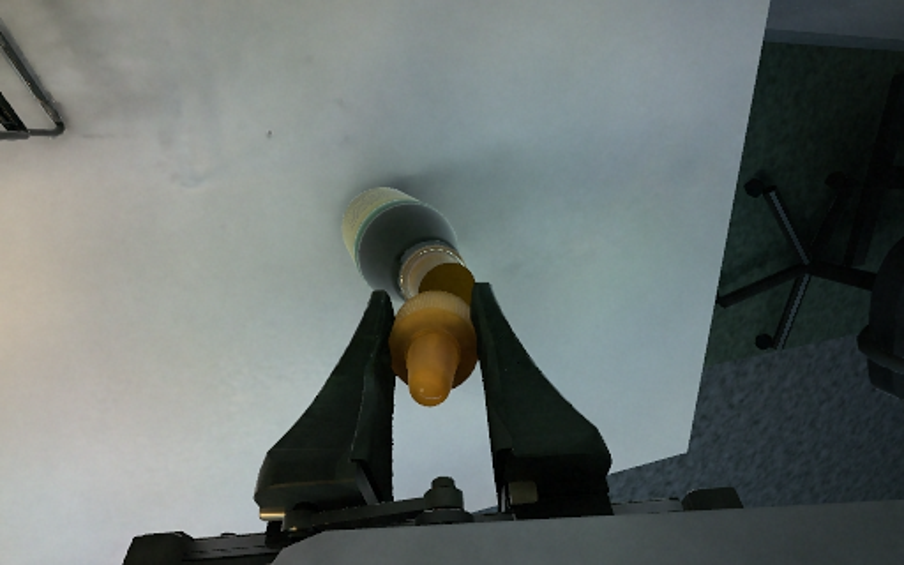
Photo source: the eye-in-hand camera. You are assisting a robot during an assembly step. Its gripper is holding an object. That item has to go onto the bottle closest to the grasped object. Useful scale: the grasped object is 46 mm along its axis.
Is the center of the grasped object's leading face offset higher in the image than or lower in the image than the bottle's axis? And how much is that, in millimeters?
6.9 mm lower
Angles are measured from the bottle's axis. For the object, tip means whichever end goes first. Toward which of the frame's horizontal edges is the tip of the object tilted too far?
Toward the bottom edge
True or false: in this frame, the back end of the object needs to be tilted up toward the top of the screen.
False
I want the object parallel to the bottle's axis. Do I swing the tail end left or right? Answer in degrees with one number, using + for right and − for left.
19.0
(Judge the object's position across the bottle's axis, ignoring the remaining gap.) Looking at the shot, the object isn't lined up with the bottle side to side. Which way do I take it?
Right
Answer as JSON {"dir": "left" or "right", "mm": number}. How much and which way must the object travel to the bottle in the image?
{"dir": "right", "mm": 11.4}
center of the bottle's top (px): (447, 292)
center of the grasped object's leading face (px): (435, 330)
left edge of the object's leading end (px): (393, 331)
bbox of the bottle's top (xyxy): [417, 262, 476, 321]
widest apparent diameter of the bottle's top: 61 px
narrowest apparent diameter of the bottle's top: 55 px
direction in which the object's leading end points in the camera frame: [0.00, -0.26, 0.97]
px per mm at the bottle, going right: 2.3
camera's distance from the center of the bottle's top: 18.3 cm
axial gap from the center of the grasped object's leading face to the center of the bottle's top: 20.1 mm
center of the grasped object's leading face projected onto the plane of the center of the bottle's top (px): (421, 311)
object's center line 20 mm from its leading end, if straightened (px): (453, 354)
